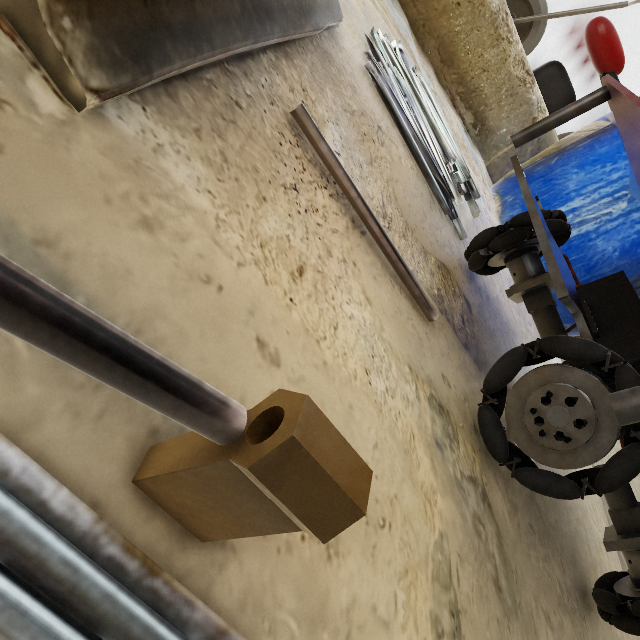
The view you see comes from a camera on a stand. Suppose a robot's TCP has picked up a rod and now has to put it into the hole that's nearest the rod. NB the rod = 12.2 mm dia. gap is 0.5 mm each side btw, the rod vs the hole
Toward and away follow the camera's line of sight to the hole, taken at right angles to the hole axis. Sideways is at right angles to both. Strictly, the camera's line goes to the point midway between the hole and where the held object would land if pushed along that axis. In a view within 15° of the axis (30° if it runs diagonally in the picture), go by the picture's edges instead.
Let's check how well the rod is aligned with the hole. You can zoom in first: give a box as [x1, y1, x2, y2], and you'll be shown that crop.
[100, 290, 330, 520]
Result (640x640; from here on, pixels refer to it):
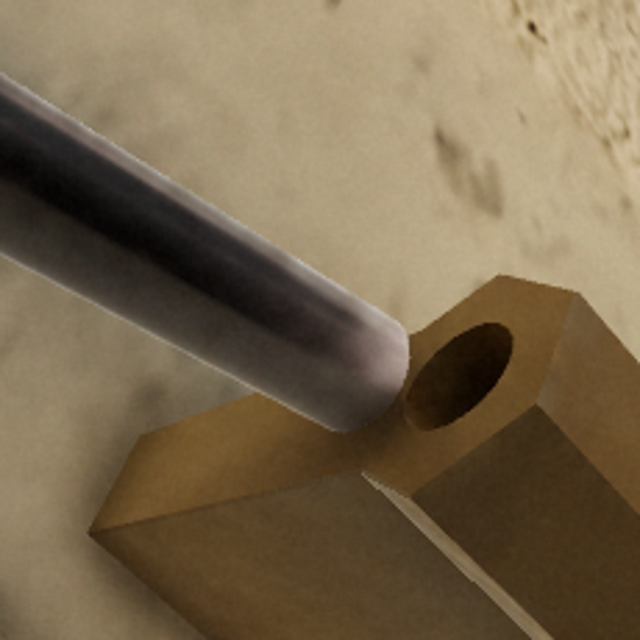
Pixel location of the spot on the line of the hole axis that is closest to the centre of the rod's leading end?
(437, 352)
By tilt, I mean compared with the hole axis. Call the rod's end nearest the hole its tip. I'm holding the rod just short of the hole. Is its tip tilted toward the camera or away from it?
Away from the camera.
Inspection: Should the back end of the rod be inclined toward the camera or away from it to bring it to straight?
The back end should be inclined 12° away from the camera.
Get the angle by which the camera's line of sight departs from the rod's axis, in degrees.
52°
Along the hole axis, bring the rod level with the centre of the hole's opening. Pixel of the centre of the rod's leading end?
(390, 399)
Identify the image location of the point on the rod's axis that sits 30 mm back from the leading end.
(132, 240)
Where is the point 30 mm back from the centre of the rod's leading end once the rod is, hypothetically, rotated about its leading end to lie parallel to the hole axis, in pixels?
(163, 168)
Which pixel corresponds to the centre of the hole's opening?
(458, 375)
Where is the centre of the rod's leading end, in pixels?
(368, 377)
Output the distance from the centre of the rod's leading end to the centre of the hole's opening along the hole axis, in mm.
3.4 mm
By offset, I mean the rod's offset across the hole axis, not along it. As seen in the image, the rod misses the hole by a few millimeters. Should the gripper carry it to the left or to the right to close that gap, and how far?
To the right, 6.4 mm
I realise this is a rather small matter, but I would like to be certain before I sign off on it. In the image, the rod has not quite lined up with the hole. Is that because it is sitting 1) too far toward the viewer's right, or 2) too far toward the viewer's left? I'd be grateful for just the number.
2
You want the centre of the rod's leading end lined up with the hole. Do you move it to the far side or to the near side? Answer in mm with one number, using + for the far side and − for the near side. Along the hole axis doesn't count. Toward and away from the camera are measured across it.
-6.5
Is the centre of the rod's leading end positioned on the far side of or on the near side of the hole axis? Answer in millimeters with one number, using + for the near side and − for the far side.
-6.5
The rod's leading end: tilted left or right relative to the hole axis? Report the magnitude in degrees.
Right, 11°
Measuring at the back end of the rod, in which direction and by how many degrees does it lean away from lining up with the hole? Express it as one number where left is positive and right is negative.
+11°
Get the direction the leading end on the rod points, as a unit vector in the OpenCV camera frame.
[0.58, 0.53, 0.62]
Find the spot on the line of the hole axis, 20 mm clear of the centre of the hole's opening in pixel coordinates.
(328, 237)
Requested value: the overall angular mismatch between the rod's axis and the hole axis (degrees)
17°
